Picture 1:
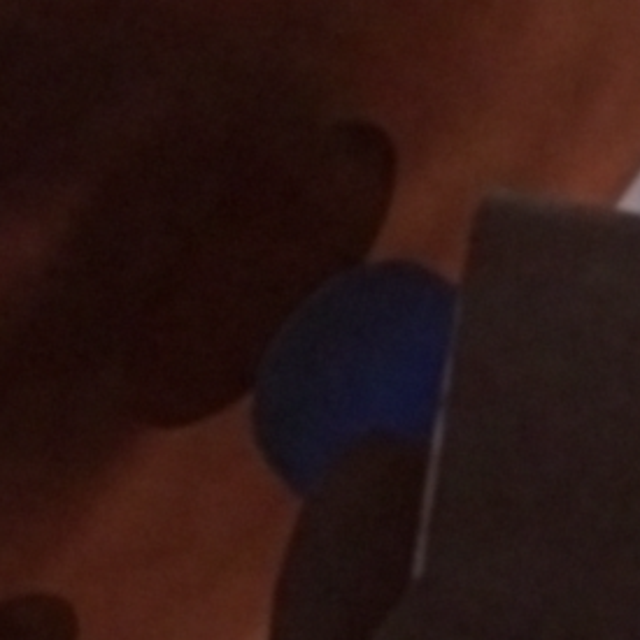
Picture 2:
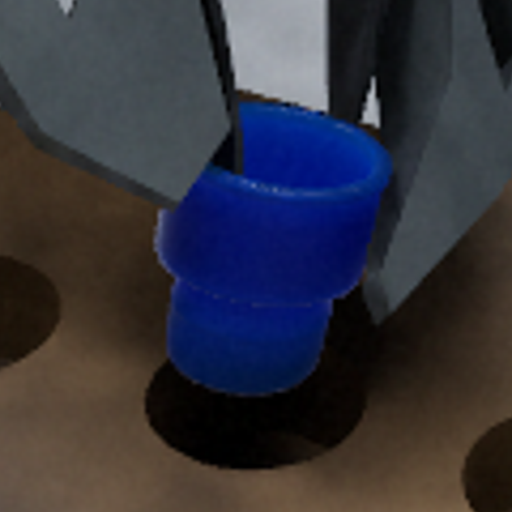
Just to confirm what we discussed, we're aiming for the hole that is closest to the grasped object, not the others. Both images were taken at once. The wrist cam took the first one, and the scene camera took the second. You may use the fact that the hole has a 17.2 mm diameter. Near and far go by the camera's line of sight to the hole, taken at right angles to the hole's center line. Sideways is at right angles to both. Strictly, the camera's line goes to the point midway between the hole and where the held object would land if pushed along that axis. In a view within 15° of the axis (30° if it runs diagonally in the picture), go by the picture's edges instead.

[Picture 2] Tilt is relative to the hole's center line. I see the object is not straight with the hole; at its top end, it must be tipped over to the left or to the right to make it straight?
It must be tipped to the left.
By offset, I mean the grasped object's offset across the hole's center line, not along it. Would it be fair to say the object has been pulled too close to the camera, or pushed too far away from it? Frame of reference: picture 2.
pulled
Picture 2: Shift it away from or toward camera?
Away
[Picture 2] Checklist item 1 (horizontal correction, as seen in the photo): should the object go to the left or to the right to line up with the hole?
Right
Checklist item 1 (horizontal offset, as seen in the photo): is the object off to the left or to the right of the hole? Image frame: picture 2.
Left
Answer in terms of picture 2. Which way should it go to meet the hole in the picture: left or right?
Right
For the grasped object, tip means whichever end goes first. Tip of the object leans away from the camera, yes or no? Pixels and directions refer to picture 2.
No
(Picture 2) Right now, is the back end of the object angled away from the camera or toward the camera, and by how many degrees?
Away from the camera, 9 degrees
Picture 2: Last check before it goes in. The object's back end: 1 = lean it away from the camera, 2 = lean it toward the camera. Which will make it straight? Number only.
2
